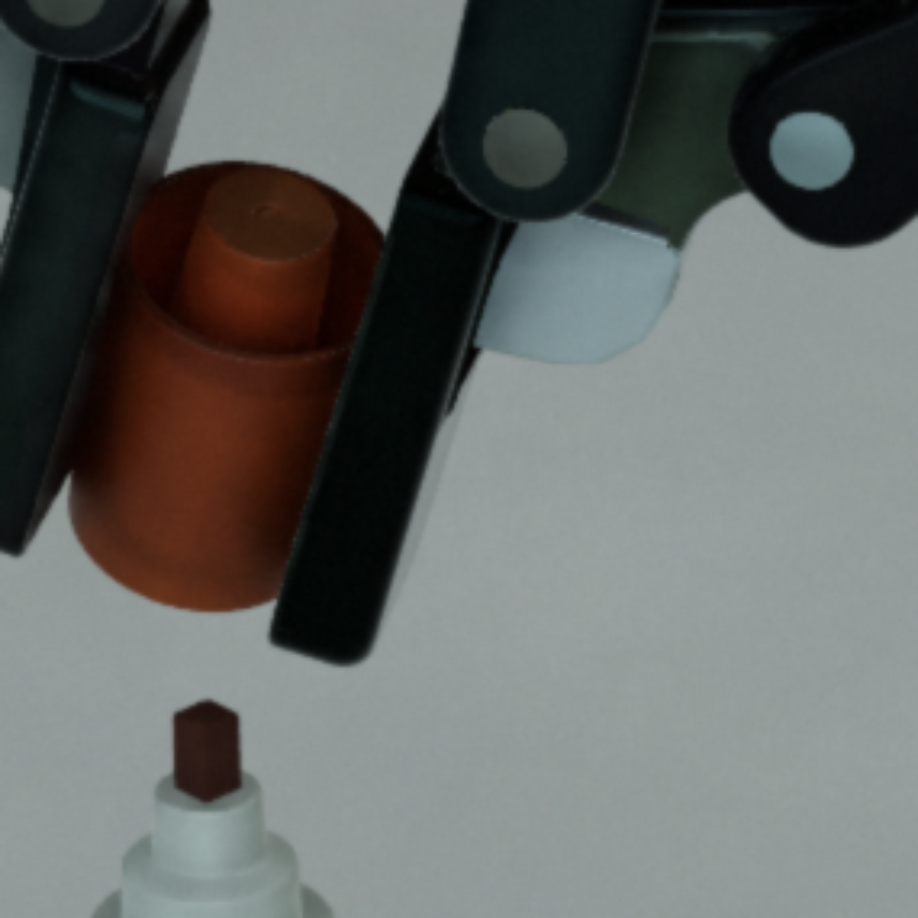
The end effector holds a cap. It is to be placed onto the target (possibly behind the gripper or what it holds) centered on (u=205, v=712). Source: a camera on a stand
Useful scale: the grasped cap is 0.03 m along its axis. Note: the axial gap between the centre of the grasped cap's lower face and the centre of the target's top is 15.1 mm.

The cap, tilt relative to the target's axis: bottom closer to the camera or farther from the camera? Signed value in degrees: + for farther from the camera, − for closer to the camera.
20
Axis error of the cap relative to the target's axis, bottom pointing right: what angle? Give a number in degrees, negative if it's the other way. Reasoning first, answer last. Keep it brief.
Bottom at (194, 519)
30 mm back along its center line: (270, 216)
If it were straight, that would be at (183, 125)
The difference has a component of 83.7 px right
At about 14.72 px/mm, that's 83.7 / 14.72 = 5.7 mm
Its top leans asin(5.7 / 30) = 11° that way, so its bottom points left
Answer: -11
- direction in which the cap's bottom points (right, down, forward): [-0.18, 0.66, 0.73]
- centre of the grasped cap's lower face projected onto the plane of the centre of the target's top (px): (199, 711)
